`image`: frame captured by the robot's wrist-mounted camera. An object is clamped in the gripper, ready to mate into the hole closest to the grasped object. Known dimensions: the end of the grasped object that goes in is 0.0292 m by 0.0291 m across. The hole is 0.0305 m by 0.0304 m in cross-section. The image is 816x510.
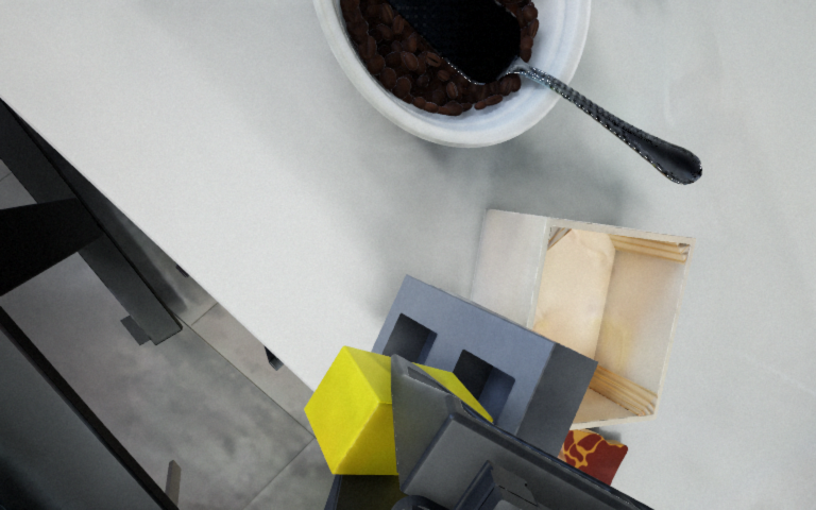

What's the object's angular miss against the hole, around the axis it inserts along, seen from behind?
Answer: 13 degrees clockwise
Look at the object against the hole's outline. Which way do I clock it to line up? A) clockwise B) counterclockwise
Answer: B
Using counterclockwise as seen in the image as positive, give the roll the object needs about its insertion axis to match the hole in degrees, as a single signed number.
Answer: 13
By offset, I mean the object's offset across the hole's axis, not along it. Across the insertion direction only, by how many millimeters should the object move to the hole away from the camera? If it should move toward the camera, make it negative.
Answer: -4.9 mm
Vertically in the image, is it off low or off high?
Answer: Low
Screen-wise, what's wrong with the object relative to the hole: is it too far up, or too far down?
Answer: It's too far down on the screen.
